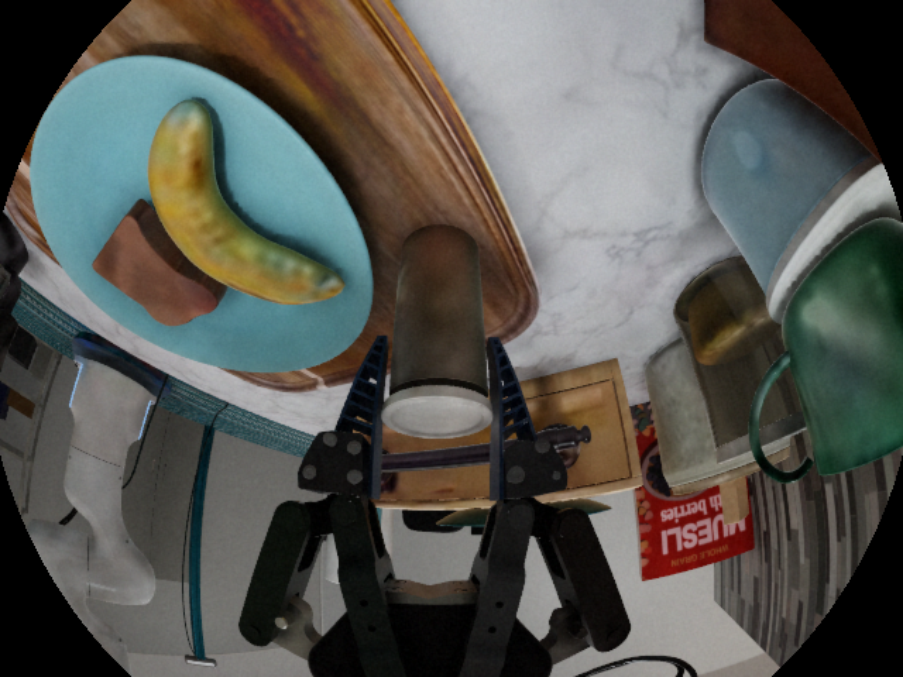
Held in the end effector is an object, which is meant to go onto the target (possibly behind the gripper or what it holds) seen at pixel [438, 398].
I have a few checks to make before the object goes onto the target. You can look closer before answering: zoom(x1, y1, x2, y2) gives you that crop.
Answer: zoom(370, 300, 550, 480)
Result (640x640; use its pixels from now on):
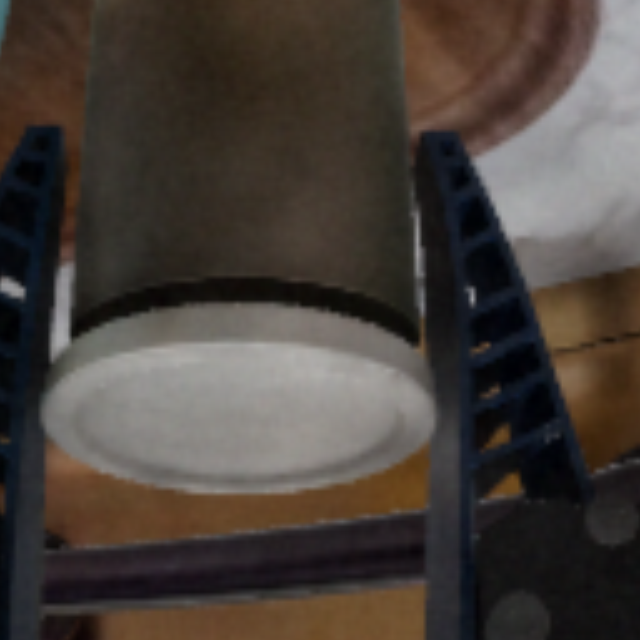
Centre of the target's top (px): x=244, y=350
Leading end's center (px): x=239, y=390
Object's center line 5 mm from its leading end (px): x=239, y=433
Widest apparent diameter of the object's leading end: 388 px
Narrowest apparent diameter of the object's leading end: 157 px
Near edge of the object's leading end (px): x=239, y=298
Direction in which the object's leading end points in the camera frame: [-0.01, -0.81, 0.59]
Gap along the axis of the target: 4.6 mm
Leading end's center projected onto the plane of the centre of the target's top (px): x=239, y=350
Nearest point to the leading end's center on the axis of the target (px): x=244, y=389
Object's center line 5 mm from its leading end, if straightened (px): x=239, y=435
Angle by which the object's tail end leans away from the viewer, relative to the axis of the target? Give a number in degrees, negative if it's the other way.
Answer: -5
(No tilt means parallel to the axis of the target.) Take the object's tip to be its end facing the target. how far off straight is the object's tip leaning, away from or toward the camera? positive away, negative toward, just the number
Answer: +5°
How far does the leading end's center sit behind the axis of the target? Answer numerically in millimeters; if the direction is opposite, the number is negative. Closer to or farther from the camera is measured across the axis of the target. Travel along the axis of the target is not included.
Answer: 0.2
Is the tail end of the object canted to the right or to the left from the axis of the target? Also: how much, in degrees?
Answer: 0°
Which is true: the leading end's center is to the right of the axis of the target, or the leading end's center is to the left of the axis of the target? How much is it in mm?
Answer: 0.5 mm left
